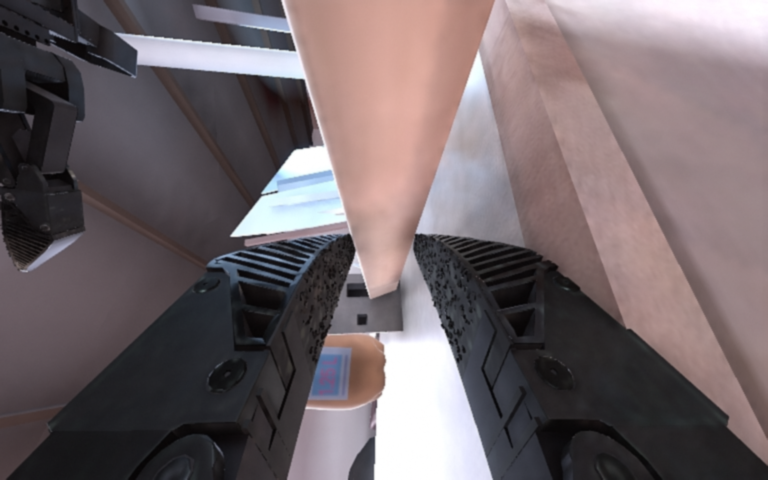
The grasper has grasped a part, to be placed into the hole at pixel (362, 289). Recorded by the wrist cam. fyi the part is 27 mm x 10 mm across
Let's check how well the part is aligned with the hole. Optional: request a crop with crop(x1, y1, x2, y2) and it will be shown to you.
crop(330, 220, 460, 350)
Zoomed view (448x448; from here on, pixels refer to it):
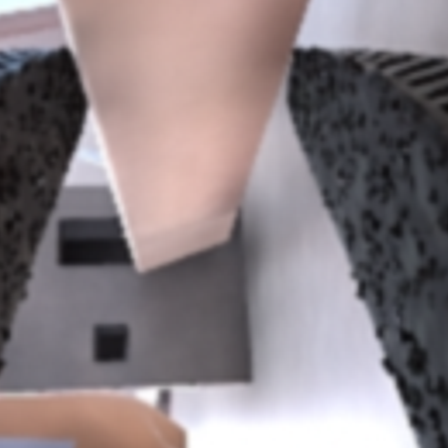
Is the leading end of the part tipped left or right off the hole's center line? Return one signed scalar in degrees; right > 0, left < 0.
+6
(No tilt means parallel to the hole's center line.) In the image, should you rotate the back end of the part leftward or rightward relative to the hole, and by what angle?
Rightward, 6°
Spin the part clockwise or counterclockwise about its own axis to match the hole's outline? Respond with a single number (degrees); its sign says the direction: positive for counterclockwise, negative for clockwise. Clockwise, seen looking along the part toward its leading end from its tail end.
-18
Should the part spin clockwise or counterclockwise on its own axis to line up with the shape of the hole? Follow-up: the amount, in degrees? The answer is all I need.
18° clockwise
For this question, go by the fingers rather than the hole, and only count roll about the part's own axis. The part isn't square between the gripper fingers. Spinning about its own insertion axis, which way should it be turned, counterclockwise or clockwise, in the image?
clockwise
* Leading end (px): (178, 239)
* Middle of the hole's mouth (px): (110, 240)
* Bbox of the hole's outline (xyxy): [56, 216, 164, 266]
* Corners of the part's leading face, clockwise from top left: (127, 239), (216, 206), (229, 239), (138, 273)
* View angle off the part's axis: 10°
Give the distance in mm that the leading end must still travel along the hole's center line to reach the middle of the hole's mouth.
Unclear when looking along the axis: about 2 to 26 mm. A look from the side would settle it.
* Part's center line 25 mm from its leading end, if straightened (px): (188, 220)
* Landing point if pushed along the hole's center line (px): (175, 244)
